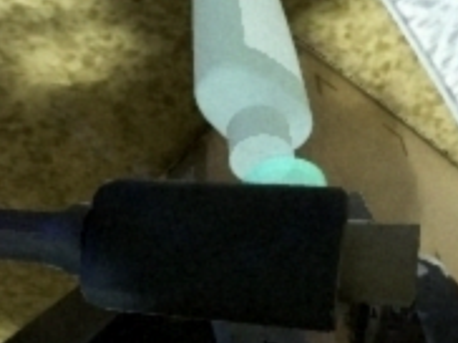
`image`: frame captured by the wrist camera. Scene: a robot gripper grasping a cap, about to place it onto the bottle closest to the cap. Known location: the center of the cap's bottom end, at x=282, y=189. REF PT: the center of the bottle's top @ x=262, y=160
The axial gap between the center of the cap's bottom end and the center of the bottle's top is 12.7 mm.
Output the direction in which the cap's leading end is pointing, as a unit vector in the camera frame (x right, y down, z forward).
[-0.02, -0.73, 0.68]
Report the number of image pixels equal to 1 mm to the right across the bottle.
3.7
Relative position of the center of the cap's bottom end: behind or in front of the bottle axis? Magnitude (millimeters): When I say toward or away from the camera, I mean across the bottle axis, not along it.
0 mm
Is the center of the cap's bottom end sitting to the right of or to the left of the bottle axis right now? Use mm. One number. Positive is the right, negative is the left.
4
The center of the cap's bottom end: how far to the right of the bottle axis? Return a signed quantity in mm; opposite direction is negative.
4
